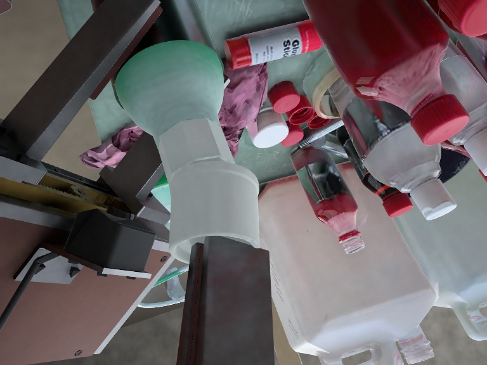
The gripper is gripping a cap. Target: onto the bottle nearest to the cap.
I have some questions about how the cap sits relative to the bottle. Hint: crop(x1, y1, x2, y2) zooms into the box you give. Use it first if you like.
crop(130, 110, 270, 250)
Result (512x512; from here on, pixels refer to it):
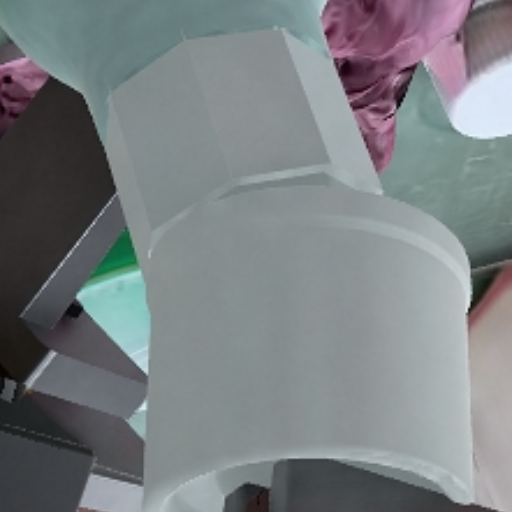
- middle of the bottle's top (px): (264, 237)
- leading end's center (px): (309, 266)
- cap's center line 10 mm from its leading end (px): (309, 357)
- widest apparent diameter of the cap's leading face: 321 px
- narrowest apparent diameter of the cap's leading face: 166 px
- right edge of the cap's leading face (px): (468, 252)
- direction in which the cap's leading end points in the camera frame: [-0.04, -0.85, 0.52]
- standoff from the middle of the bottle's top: 6.6 mm
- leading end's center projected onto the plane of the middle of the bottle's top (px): (289, 210)
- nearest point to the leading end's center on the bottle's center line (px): (283, 292)
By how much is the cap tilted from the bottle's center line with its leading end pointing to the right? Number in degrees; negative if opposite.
17
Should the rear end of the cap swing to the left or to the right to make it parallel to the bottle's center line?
right
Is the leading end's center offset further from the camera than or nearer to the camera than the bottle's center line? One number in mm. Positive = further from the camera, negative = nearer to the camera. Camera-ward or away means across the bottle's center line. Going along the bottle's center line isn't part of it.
-3.7
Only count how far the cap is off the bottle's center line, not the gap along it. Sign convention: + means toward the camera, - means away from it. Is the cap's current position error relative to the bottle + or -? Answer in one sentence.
The error is +.
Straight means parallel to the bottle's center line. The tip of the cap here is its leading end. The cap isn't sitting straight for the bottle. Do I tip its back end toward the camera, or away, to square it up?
Away
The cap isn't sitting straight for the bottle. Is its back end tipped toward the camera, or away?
Toward
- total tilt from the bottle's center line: 18 degrees
